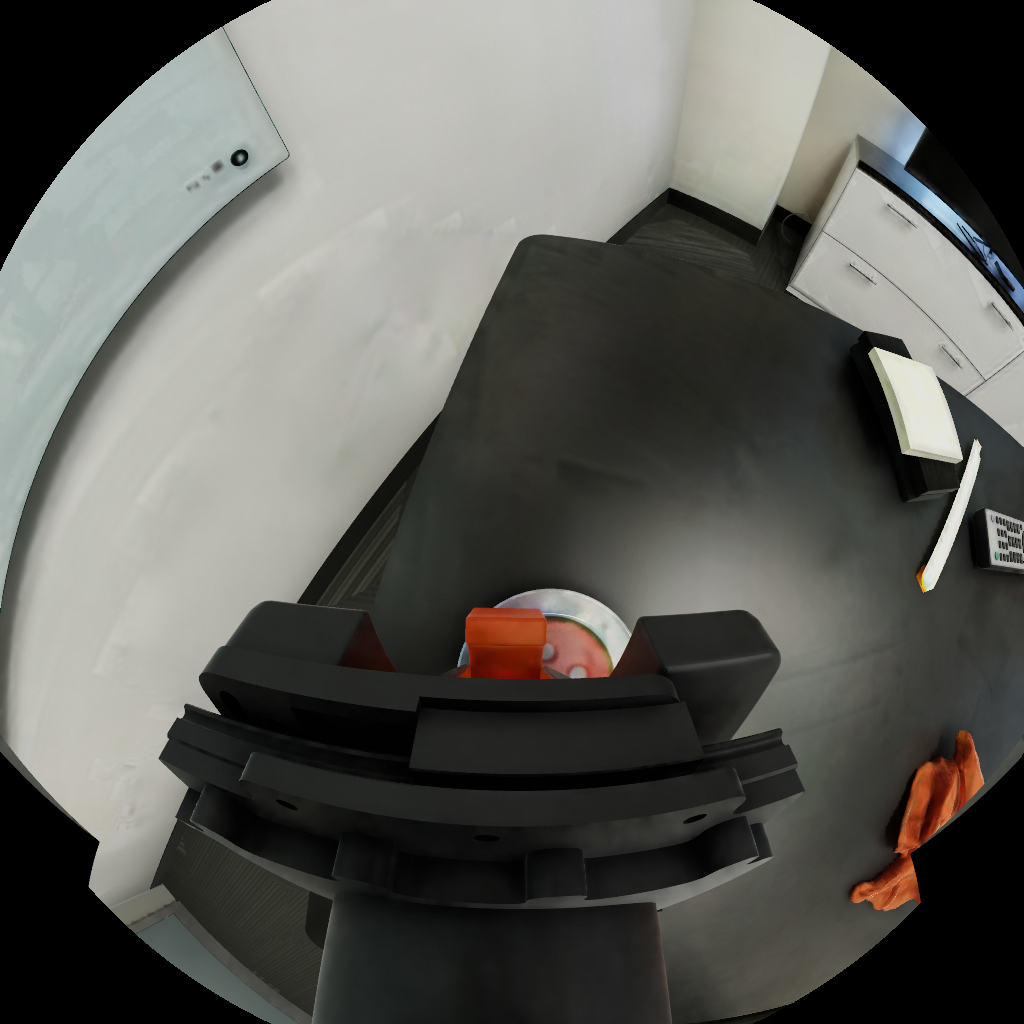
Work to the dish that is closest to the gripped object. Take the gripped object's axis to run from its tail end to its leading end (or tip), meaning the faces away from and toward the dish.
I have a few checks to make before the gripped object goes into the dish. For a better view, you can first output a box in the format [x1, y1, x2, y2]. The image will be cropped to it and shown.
[270, 450, 720, 900]
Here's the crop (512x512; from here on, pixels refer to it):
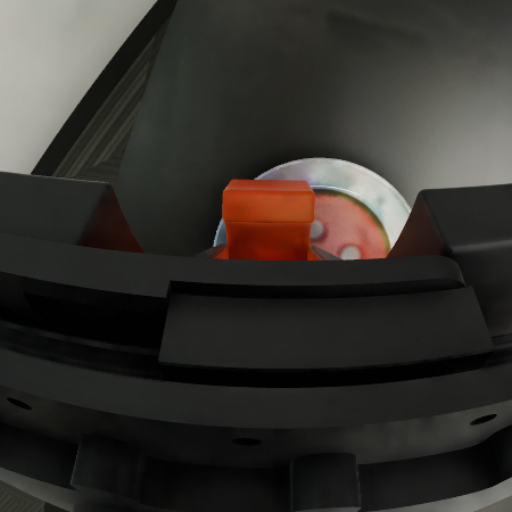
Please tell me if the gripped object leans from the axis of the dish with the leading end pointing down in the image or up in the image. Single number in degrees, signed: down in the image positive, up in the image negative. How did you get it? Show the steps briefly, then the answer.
Leading end at (268, 255)
10 mm back along its center line: (267, 262)
If it were straight, that would be at (264, 258)
The difference has a component of 3.9 px down in the image
At about 2.6 px/mm, that's 3.9 / 2.6 = 1.5 mm
Its tail end leans asin(1.5 / 10) = 9° that way, so its leading end points up in the image
Answer: -9
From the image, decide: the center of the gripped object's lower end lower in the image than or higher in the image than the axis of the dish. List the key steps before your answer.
Leading end at (268, 255), dish at (317, 264)
Gap along the axis ≈ 7.2 mm
Pushed straight in, it lands at (270, 252)
Its miss has a component of 11.5 px up in the image
Scale that way ≈ 2.37 px/mm
Offset = 11.5 / 2.37 = 4.9 mm
Answer: higher
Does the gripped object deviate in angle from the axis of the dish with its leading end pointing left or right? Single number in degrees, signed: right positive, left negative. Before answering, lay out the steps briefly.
Leading end at (268, 255)
10 mm back along its center line: (267, 262)
If it were straight, that would be at (264, 258)
The difference has a component of 3.1 px right
At about 2.69 px/mm, that's 3.1 / 2.69 = 1.2 mm
Its tail end leans asin(1.2 / 10) = 7° that way, so its leading end points left
Answer: -7
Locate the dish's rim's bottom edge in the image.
(316, 358)
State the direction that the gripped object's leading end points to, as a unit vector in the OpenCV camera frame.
[-0.01, 0.12, 0.99]
